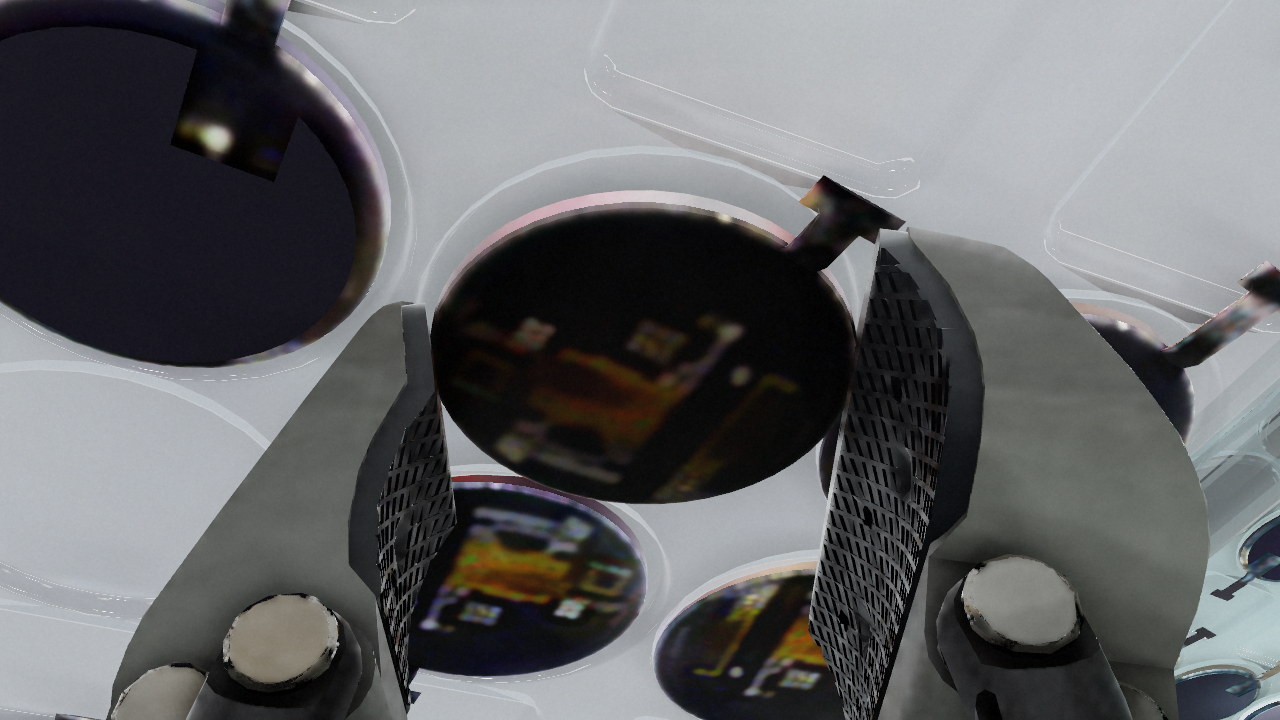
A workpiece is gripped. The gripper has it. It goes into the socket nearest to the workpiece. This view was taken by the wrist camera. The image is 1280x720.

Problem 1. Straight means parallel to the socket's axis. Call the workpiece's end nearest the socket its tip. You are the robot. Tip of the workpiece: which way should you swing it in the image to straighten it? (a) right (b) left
b
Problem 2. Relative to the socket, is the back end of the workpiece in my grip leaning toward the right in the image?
No
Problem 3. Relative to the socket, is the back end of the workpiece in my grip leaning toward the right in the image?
No
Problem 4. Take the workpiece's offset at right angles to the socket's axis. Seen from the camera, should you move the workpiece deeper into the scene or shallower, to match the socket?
Shallower
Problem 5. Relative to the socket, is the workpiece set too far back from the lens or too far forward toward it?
Too far back from the lens, 0.7 mm.
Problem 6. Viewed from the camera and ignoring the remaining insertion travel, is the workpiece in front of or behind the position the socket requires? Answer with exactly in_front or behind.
behind
